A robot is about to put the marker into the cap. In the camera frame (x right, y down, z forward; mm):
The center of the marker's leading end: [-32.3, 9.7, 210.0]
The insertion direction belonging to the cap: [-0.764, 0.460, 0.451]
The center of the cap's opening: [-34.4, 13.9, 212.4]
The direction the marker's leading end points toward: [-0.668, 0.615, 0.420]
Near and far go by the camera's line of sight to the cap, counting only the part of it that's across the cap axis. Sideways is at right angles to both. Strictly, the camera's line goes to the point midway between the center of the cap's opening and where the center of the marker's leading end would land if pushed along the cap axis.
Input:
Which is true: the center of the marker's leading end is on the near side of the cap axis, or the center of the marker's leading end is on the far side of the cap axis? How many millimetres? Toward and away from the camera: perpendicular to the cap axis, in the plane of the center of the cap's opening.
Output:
Near side, 0.3 mm
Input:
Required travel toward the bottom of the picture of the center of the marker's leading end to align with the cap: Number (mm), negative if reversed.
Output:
2.6
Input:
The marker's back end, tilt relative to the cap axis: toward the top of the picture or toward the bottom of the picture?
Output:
Up
